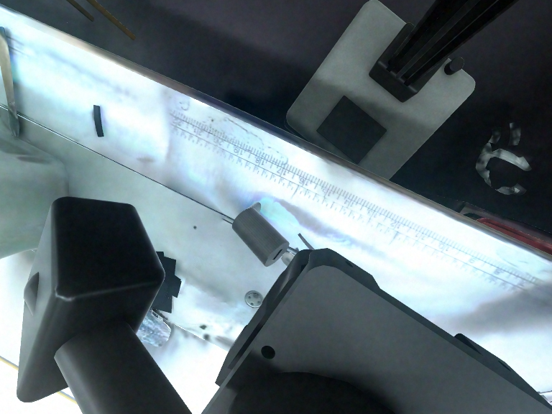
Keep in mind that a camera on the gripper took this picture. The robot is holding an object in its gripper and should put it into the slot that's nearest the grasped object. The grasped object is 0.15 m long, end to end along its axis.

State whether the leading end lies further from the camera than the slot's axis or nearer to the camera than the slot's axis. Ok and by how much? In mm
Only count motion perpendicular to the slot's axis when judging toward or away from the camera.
Unclear from this view: probably between 7.0 mm nearer and 6.0 mm further. I'd look again from closer, or from another side.
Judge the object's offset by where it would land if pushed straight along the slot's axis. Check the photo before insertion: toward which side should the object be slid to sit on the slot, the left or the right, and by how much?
The left, 3.6 mm
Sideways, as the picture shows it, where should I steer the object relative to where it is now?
Further left
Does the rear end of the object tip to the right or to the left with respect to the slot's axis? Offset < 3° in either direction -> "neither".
Right
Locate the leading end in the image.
(283,254)
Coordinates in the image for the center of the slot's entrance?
(277,254)
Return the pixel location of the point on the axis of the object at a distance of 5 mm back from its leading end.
(288,258)
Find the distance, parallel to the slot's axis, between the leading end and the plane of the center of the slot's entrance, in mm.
3.8 mm
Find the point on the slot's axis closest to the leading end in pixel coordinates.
(280,257)
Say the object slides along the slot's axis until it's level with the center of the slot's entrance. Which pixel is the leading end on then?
(280,251)
